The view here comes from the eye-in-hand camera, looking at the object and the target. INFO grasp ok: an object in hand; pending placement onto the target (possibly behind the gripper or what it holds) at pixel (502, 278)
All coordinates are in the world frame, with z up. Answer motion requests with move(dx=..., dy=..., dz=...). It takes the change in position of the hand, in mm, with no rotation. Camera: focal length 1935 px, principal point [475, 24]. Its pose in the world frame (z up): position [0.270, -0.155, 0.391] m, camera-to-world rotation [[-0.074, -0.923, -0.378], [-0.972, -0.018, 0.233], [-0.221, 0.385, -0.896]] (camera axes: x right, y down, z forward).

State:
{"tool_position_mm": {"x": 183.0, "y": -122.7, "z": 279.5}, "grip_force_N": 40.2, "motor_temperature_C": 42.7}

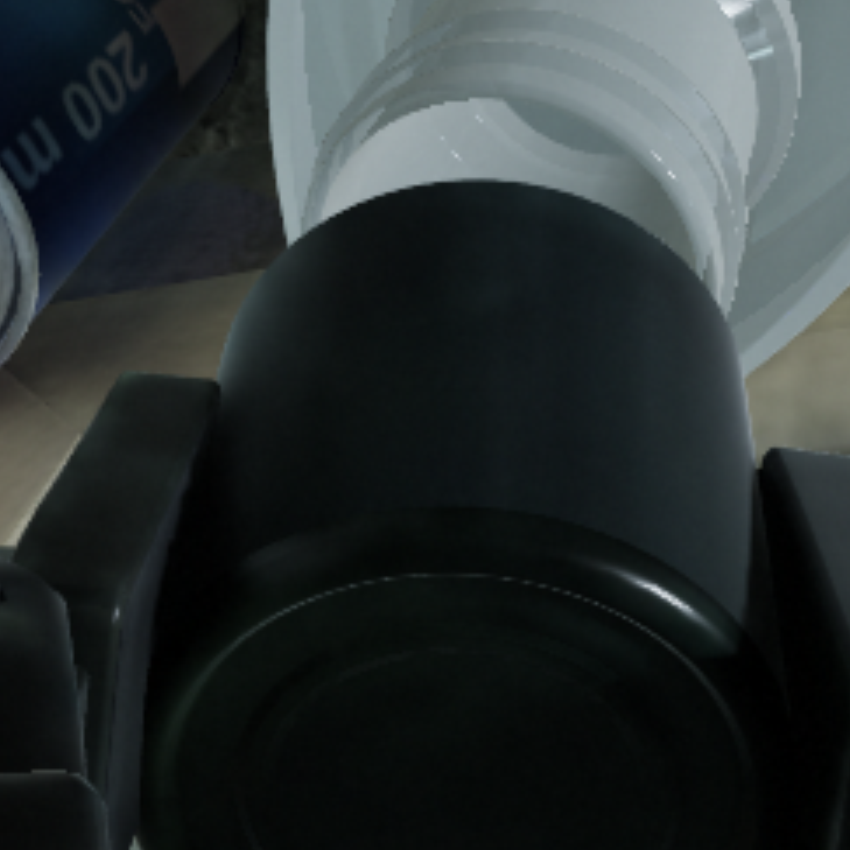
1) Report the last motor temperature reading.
42.7 C
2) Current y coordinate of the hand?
-122.7
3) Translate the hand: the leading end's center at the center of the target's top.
move(dx=7.7, dy=-0.9, dz=-6.4)
